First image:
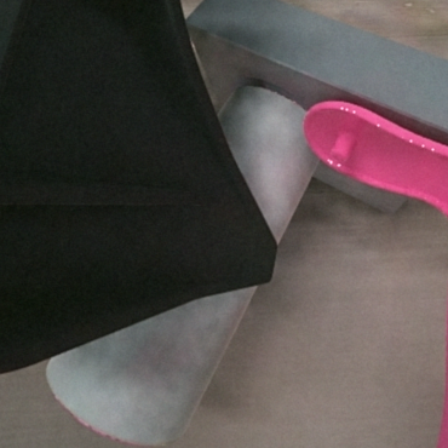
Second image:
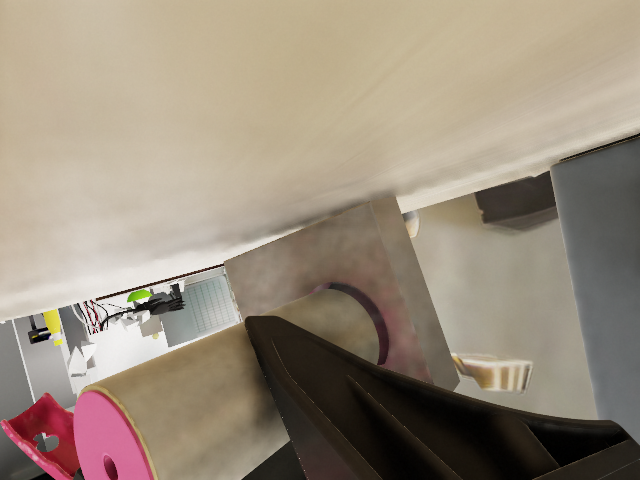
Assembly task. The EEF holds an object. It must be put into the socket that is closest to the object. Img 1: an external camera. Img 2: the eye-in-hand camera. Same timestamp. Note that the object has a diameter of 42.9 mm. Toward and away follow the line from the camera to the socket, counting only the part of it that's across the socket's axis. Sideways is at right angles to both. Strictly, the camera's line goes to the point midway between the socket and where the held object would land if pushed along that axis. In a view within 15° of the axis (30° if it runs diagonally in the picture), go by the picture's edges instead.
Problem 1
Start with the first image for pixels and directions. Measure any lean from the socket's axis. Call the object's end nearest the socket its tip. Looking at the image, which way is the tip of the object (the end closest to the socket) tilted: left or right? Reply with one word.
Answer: left
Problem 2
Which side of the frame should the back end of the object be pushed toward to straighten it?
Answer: Left
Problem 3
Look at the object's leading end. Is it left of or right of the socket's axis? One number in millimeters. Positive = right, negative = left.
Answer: 1.4
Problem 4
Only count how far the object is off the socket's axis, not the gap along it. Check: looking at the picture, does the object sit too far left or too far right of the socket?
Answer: Too far right
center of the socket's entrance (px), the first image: x=277, y=116
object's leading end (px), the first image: x=279, y=119
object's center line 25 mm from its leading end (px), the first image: x=248, y=172
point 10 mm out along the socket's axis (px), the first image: x=265, y=136
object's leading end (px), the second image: x=337, y=336
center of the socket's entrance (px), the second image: x=341, y=332
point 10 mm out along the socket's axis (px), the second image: x=329, y=340
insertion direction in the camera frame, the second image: [0.57, -0.16, 0.80]
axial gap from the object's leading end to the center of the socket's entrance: 1.4 mm
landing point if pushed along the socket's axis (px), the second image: x=339, y=335
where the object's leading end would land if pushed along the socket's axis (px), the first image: x=281, y=117
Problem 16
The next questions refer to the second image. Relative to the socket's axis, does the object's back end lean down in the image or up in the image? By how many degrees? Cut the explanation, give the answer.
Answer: 1 degree up
